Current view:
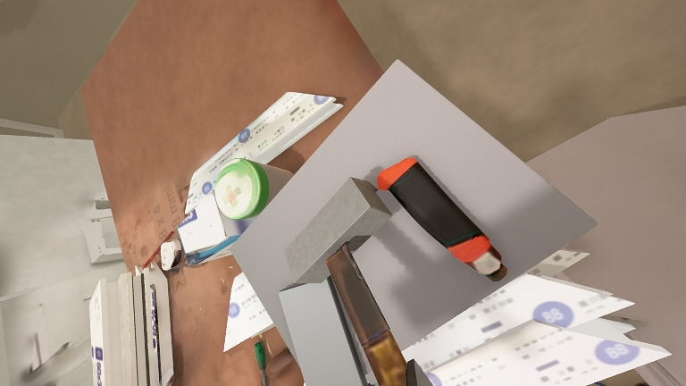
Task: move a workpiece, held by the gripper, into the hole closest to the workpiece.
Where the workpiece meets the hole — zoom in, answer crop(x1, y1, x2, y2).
crop(280, 180, 450, 350)
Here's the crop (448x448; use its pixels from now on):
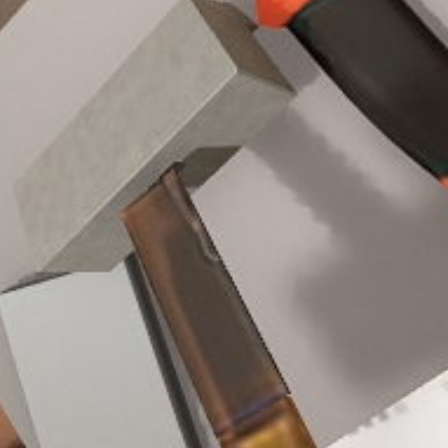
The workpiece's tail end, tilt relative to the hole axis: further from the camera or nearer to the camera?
further
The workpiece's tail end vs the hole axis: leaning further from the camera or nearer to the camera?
further
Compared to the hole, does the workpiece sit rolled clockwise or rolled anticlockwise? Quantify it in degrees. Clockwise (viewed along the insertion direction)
6° clockwise
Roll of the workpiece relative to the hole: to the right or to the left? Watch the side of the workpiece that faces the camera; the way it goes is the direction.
right
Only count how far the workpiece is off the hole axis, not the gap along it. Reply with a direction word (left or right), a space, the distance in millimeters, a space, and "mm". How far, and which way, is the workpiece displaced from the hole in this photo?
left 2 mm
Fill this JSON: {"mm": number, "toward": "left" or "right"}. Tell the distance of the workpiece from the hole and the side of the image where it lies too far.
{"mm": 2, "toward": "left"}
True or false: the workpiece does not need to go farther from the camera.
False
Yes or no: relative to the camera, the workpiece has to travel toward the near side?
No
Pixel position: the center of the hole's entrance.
[154, 189]
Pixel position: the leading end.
[147, 190]
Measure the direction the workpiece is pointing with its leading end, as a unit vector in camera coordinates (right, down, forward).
[-0.42, -0.71, 0.57]
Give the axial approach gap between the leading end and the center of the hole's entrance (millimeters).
7
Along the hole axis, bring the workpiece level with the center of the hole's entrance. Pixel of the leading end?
[138, 172]
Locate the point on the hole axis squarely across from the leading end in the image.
[162, 207]
